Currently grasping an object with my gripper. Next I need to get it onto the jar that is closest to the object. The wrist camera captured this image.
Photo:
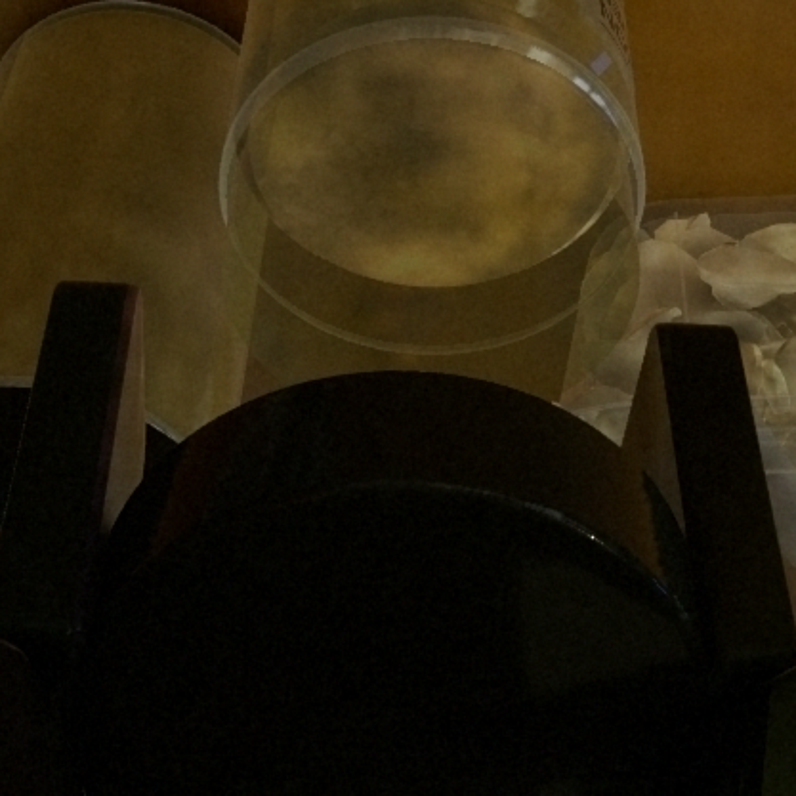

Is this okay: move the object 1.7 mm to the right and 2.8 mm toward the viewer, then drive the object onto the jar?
Not yet. That move goes the wrong way. Swing the object's tail end 10° away from the viewer, pivoting on its leading end. Move the object 1.7 mm to the right and 2.8 mm away from the viewer. Then guide it straight on.
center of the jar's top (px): (431, 283)
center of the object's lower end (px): (398, 613)
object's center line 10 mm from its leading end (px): (395, 714)
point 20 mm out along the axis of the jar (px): (426, 444)
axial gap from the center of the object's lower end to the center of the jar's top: 39.4 mm
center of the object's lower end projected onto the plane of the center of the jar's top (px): (414, 260)
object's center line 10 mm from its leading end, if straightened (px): (392, 730)
